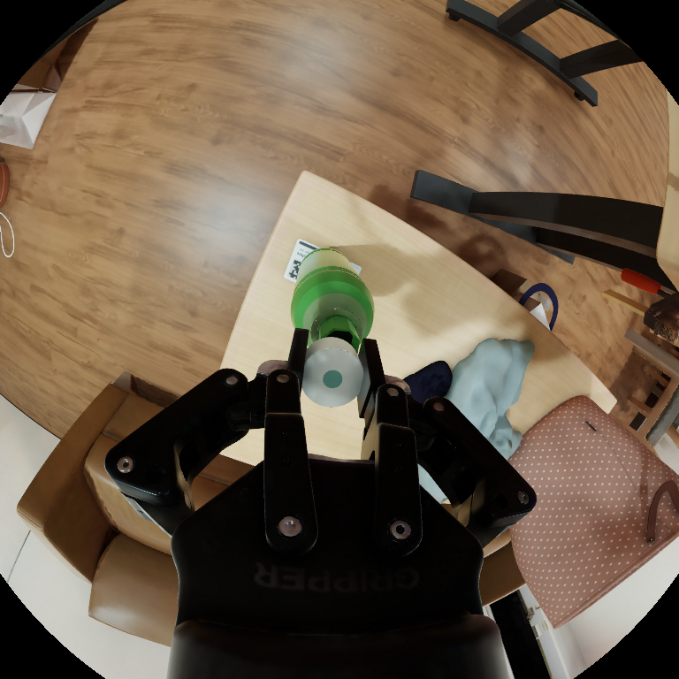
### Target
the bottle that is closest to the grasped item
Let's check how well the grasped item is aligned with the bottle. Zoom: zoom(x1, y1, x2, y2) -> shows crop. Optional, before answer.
zoom(280, 290, 400, 410)
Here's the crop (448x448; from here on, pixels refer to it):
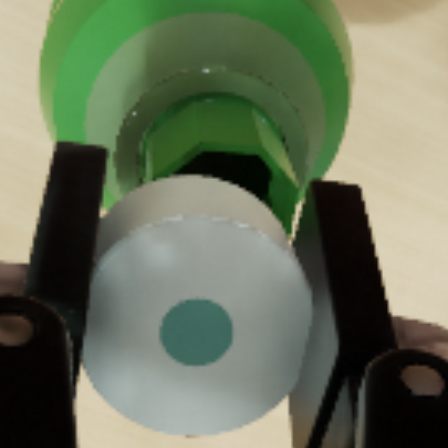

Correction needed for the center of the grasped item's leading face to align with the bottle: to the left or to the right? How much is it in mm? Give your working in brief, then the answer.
Leading end at (188, 276), bottle at (222, 210)
Gap along the axis ≈ 18.7 mm
Pushed straight on, it lands at (180, 215)
Its miss has a component of 42.3 px to the left
Scale that way ≈ 6.43 px/mm
Offset = 42.3 / 6.43 = 6.6 mm
=> right, 6.6 mm

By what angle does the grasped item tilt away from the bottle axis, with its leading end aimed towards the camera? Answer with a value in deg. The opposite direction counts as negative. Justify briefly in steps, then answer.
If it were straight, the grasped item would be seen about 31° from end-on
It's seen about 20° from end-on
Its rear end leans 31 - 20 = 11° nearer to the camera, so its leading end points further from the camera
=> -11
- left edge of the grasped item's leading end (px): (82, 293)
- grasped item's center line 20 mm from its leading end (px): (196, 330)
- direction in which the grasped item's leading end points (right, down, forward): [-0.08, -0.25, 0.96]
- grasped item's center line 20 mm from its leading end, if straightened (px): (198, 357)
